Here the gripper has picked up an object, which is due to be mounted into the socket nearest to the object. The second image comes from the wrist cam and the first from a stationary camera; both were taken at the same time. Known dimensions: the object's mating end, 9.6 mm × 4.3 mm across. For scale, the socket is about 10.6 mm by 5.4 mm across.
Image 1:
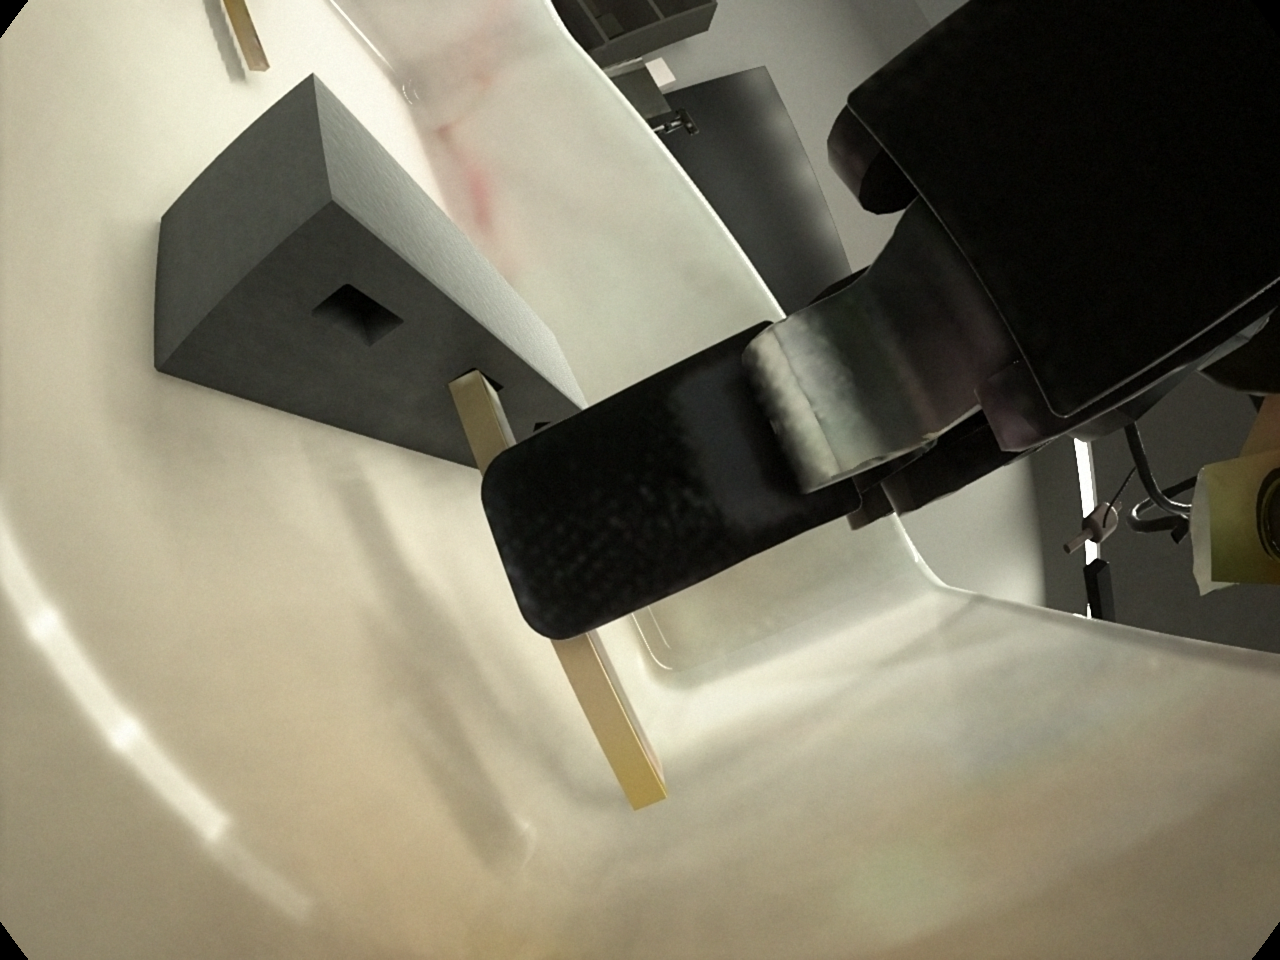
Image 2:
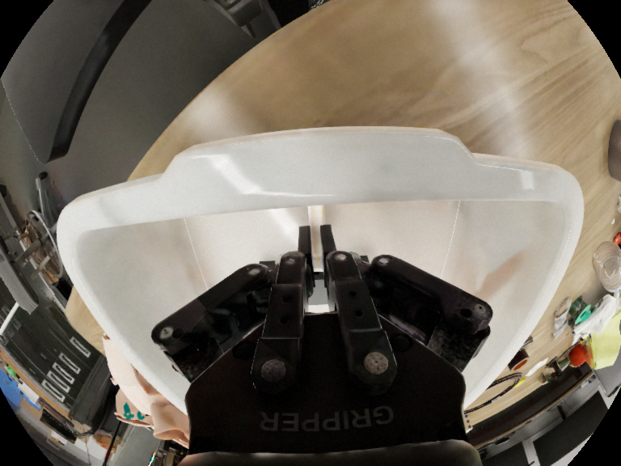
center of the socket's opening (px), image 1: (475, 386)
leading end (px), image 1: (472, 385)
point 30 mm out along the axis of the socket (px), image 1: (556, 574)
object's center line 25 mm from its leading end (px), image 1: (541, 558)
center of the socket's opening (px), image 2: (311, 272)
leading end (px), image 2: (320, 270)
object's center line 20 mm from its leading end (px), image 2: (318, 245)
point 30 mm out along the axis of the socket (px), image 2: (307, 235)
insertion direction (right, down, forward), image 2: [0.08, 0.88, 0.47]
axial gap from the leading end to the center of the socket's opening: 3.0 mm
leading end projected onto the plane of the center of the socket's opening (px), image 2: (320, 273)
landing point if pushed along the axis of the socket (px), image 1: (465, 368)
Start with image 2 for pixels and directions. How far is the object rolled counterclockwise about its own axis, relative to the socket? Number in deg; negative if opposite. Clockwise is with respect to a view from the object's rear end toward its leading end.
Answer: -11
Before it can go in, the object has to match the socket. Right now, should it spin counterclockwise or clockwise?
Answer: counterclockwise
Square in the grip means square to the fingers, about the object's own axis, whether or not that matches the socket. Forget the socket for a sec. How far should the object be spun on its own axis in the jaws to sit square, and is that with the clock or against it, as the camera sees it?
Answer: 12 degrees against the clock
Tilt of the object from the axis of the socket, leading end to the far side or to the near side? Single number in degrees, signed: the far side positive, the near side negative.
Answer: -1
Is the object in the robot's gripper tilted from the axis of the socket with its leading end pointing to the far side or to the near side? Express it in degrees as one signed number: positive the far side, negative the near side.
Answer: -1
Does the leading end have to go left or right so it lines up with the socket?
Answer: left
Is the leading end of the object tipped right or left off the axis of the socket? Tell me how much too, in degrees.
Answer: 0 degrees
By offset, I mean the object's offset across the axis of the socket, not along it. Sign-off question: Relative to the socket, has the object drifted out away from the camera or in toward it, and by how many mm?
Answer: In toward the camera, 2.1 mm
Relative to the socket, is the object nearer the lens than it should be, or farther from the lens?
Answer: Nearer
